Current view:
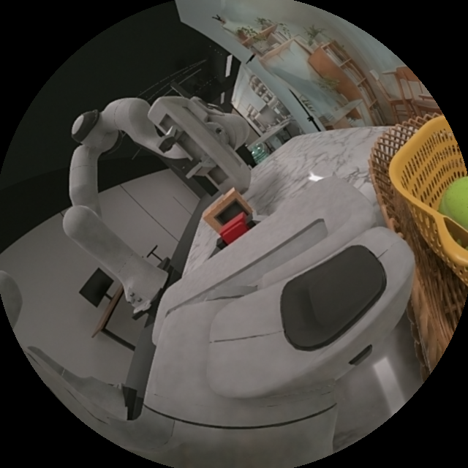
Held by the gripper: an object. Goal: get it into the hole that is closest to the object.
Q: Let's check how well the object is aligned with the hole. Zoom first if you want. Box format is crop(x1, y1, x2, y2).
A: crop(180, 180, 280, 280)
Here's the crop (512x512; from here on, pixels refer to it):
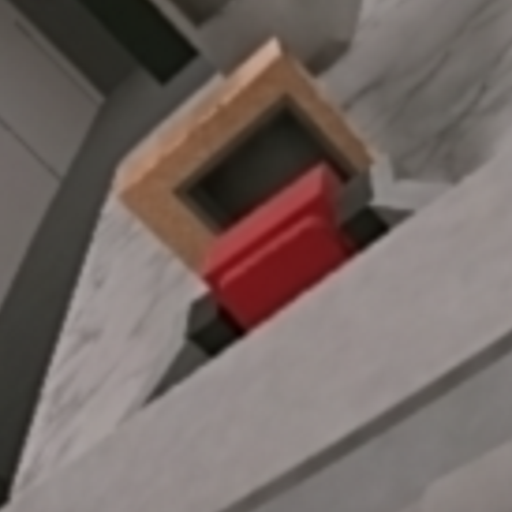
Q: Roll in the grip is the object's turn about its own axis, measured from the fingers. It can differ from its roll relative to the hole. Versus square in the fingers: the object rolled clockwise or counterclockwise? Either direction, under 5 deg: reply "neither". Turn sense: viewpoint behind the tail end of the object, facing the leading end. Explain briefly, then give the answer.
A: Across its leading end, its midline runs from (267, 202) to (353, 305)
Square in the fingers, that would run from (265, 203) to (355, 303)
So it's rolled about 2° clockwise
Answer: neither
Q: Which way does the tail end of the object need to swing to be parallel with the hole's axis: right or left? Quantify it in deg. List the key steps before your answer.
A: Leading end at (311, 254)
10 mm back along its center line: (309, 274)
If it were straight, that would be at (316, 274)
The difference has a component of 7.1 px left
At about 4.66 px/mm, that's 7.1 / 4.66 = 1.5 mm
Its tail end leans asin(1.5 / 10) = 9° that way, so its leading end points right
Answer: right, 9 deg
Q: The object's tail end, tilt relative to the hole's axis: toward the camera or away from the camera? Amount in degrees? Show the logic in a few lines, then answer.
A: If it were straight, the object would be seen about 26° from end-on
It's seen about 25° from end-on
Its tail end leans 26 - 25 = 1° toward the camera, so its leading end points away from the camera
Answer: toward, 1 deg
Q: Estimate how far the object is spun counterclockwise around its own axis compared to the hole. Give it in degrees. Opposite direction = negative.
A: -2
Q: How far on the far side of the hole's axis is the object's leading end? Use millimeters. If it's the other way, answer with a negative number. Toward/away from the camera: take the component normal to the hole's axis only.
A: 4.2
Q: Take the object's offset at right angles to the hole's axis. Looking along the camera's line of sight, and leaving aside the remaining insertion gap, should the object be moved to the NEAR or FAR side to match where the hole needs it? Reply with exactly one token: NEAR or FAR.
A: NEAR
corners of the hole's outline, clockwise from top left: (184, 192), (286, 104), (372, 200), (272, 280)
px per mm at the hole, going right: 3.9
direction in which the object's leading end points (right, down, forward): [0.10, -0.44, 0.89]
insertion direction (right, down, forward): [-0.06, -0.44, 0.89]
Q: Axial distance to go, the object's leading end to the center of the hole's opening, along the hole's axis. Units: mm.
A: Unclear from this far: about 18 to 40 mm. A closer look would help.
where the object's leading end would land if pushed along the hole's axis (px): (300, 206)
